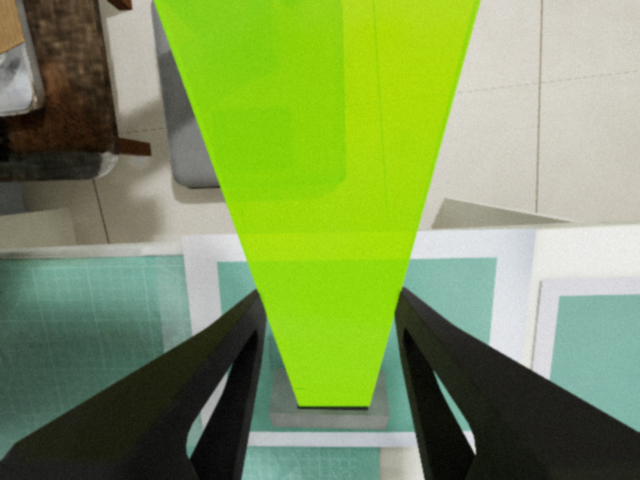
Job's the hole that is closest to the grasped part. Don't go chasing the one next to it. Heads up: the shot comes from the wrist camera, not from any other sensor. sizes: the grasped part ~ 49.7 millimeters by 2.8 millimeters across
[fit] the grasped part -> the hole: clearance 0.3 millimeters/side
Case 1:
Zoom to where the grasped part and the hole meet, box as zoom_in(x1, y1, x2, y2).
zoom_in(240, 220, 480, 460)
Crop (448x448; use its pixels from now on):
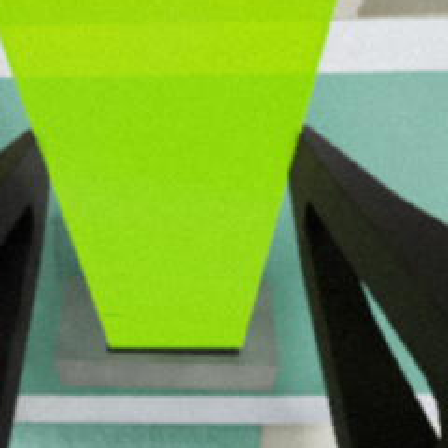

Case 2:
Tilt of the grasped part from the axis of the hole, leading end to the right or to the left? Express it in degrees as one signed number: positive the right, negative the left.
1

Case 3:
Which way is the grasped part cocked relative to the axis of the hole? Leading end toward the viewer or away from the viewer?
Away

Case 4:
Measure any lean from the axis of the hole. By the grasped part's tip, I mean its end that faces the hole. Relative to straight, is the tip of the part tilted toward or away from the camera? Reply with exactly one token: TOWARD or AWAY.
AWAY

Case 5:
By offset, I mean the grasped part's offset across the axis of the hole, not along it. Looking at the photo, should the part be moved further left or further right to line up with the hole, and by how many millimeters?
Further left, 1.1 mm

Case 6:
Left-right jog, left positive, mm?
1.1 mm

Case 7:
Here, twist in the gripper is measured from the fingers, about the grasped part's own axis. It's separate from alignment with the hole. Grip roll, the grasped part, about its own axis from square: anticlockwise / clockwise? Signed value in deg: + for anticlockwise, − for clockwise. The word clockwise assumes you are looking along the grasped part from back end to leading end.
0
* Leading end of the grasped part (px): (175, 344)
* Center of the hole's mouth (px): (172, 349)
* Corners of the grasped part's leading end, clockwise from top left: (111, 340), (240, 339), (240, 348), (111, 348)
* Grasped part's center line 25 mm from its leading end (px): (174, 324)
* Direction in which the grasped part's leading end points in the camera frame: [0.05, 0.66, 0.75]
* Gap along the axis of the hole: 3.4 mm
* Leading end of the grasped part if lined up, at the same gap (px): (172, 345)
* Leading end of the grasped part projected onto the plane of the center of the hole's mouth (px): (175, 347)
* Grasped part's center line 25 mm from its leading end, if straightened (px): (175, 316)
